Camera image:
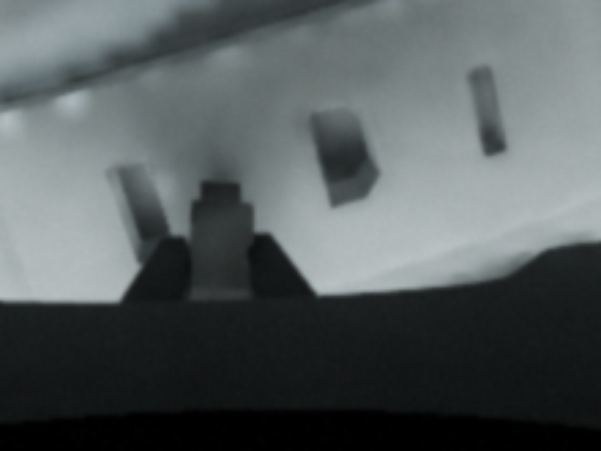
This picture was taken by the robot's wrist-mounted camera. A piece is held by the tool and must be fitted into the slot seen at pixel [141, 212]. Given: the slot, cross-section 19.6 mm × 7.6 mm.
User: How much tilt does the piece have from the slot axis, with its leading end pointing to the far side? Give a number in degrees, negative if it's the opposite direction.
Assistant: -7

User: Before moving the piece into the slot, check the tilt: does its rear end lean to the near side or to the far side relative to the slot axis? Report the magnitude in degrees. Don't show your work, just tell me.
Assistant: 7° to the far side

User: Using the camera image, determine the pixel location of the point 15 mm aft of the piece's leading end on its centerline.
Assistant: (217, 275)

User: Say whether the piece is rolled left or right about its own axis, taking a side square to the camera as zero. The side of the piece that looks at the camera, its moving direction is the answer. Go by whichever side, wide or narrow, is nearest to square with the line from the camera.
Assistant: right

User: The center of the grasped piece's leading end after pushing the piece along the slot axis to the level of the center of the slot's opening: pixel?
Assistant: (215, 224)

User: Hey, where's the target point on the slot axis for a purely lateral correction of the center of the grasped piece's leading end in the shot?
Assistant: (141, 216)

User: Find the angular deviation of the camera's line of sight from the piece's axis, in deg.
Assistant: 31

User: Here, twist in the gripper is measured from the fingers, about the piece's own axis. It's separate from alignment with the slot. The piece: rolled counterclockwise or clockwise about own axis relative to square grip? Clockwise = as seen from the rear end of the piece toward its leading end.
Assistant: clockwise

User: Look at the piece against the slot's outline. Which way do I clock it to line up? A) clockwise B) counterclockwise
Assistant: B

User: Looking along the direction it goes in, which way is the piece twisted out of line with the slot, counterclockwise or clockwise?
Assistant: It's twisted 21° clockwise out of line.

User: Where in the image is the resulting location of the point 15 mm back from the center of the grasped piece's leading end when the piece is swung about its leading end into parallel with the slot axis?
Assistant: (218, 265)

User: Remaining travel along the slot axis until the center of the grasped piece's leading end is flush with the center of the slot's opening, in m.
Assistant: 0.0015 m

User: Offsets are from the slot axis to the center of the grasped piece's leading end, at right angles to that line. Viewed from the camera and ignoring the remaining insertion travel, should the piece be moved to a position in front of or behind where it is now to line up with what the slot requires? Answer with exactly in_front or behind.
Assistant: in_front

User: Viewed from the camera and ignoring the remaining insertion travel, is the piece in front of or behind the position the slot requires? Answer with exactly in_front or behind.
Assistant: behind

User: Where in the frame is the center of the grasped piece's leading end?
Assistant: (215, 227)
